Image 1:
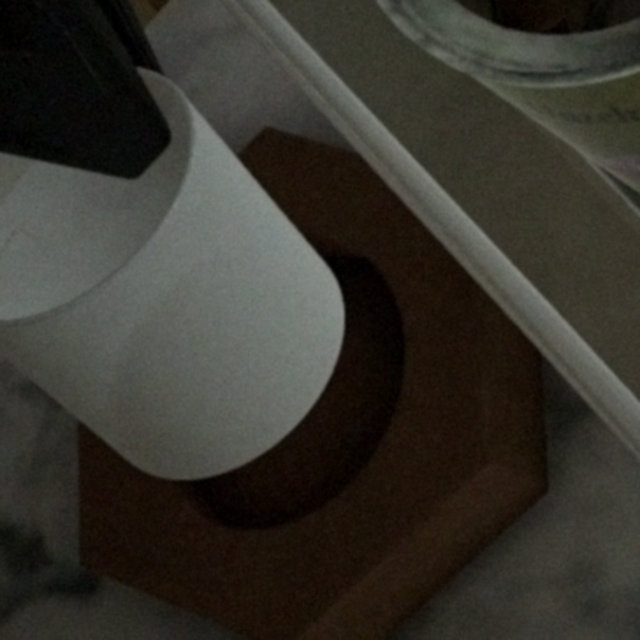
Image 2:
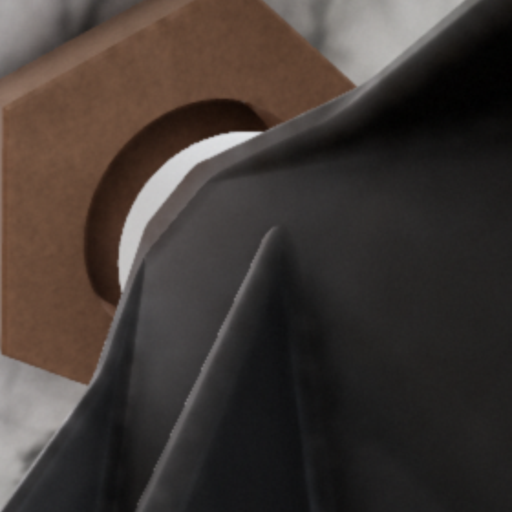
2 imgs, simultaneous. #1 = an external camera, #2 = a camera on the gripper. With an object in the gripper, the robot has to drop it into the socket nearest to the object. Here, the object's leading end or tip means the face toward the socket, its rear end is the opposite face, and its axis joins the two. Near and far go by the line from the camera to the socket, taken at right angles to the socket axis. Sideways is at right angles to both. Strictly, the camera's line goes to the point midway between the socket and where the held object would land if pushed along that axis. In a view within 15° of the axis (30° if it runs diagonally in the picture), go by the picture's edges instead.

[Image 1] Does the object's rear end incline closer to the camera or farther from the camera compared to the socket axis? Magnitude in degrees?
6 deg farther
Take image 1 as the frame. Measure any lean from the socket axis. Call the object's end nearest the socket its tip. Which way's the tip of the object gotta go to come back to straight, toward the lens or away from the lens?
Away
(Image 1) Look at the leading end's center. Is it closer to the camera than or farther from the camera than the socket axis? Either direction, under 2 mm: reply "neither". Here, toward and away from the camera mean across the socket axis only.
neither
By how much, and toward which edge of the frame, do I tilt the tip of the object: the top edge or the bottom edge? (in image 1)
13° toward the top edge
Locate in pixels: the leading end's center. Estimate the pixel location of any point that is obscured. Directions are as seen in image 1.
[228, 363]
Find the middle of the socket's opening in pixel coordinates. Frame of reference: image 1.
[272, 379]
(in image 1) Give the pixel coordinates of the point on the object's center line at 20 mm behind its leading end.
[159, 295]
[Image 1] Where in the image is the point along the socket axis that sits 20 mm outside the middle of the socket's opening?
[199, 342]
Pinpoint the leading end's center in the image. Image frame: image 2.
[237, 254]
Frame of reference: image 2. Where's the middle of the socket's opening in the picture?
[206, 228]
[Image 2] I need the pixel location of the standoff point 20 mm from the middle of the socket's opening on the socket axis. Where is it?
[261, 269]
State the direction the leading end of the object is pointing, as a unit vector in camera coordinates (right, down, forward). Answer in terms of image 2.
[-0.23, -0.23, 0.94]
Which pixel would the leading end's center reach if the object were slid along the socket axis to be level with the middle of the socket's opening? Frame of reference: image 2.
[207, 231]
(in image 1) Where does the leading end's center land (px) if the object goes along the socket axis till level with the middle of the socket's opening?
[269, 384]
